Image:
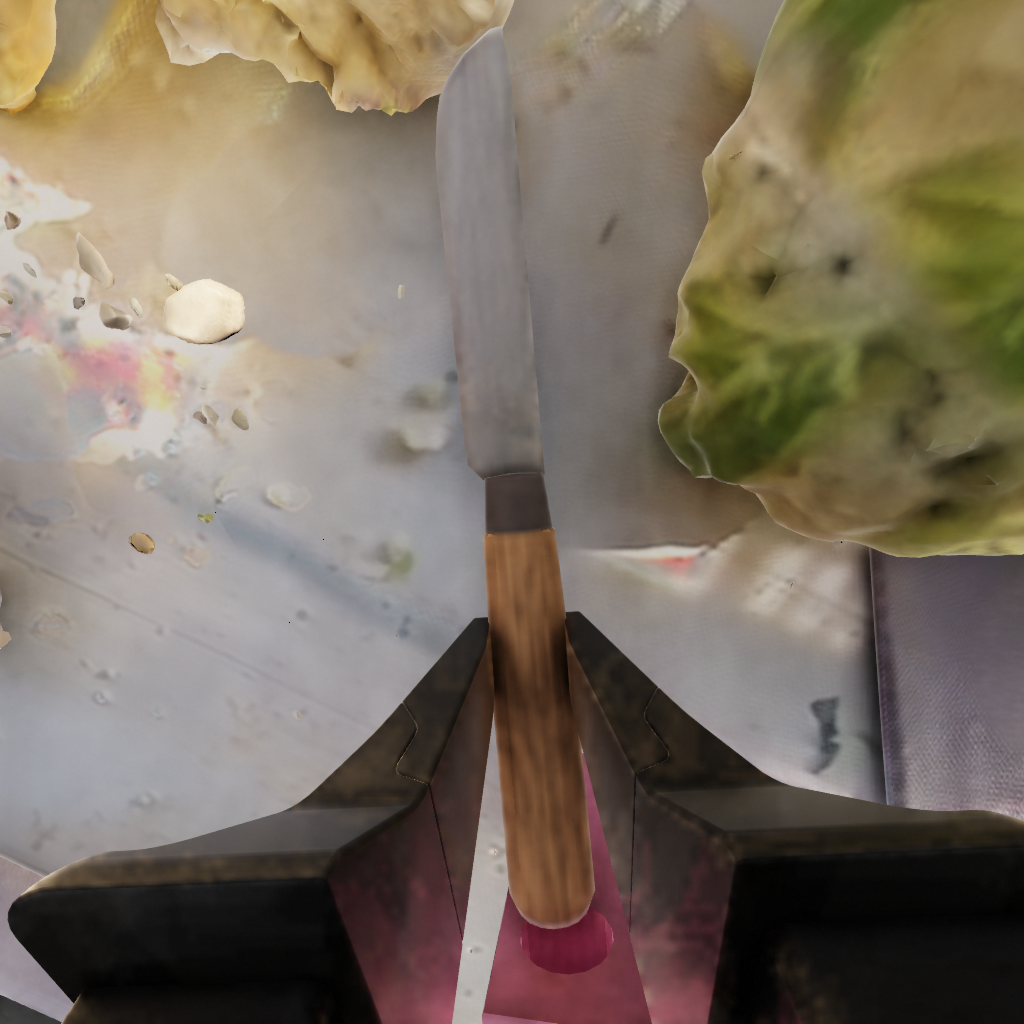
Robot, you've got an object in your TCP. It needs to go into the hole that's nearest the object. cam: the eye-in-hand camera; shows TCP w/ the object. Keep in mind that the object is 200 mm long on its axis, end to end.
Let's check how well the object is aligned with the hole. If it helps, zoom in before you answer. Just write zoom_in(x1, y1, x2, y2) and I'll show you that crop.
zoom_in(300, 604, 720, 1024)
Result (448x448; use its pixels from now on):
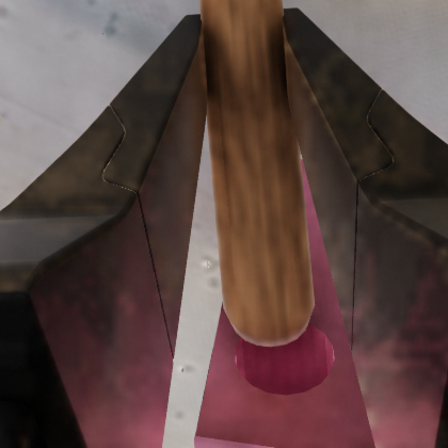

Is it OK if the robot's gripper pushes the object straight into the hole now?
Not yet. Move the object 2.5 mm right and 4.9 mm towards the camera. Then guide it straight in.
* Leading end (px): (270, 321)
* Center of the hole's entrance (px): (284, 353)
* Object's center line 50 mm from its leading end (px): (251, 121)
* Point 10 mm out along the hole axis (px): (280, 312)
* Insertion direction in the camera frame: [0.09, 0.99, 0.09]
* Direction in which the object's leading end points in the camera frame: [0.10, 0.99, 0.10]
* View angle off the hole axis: 41°
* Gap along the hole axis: 3.0 mm
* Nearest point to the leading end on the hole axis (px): (283, 341)
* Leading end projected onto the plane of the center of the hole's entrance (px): (271, 332)
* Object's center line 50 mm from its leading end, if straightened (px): (252, 119)
